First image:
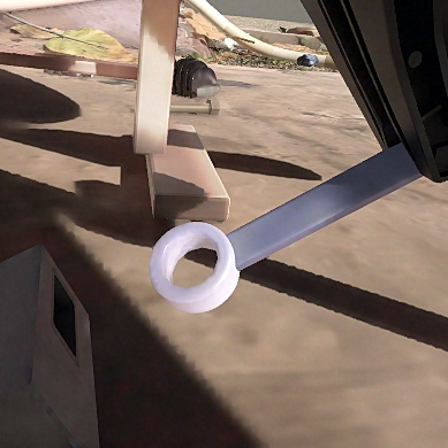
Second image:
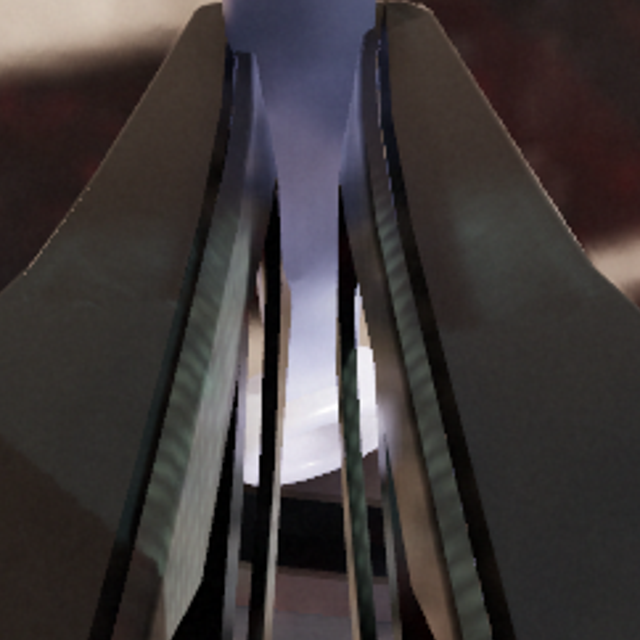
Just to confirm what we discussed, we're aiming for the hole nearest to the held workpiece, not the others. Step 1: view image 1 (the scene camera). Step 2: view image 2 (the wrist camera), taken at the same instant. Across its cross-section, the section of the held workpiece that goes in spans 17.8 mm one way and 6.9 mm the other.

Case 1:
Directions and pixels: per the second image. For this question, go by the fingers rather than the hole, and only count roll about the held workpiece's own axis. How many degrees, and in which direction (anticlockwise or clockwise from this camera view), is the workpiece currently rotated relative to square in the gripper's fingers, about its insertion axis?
21°, anticlockwise
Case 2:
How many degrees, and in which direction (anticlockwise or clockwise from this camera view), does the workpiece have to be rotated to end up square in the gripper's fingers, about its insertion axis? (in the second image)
21°, clockwise
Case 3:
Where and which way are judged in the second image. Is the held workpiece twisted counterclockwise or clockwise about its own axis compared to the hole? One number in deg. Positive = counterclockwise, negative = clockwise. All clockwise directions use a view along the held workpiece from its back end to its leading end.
29
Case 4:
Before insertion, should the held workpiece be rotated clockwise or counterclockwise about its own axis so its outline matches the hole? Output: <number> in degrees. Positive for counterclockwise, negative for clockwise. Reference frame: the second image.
-29
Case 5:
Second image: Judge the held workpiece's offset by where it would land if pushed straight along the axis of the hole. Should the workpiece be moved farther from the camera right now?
No
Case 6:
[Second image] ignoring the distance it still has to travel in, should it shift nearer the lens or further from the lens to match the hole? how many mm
nearer the lens, 4.5 mm
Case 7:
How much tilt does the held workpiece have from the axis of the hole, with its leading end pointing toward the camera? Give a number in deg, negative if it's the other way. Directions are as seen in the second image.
-1
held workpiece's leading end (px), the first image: [155, 288]
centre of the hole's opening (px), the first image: [64, 313]
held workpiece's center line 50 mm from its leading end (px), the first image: [369, 174]
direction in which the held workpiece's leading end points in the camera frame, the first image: [-0.88, 0.46, -0.07]
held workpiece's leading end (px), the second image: [313, 447]
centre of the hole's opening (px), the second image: [314, 534]
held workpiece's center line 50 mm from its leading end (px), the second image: [303, 227]
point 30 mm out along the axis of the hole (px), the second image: [312, 445]
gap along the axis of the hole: 17.6 mm
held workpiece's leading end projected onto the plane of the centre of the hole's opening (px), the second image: [314, 498]
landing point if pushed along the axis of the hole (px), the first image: [75, 328]
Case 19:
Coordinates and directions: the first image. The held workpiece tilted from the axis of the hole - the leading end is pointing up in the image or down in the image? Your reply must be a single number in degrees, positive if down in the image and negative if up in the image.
1
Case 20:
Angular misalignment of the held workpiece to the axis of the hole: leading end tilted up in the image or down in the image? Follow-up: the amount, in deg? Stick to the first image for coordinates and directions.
down, 1 degree
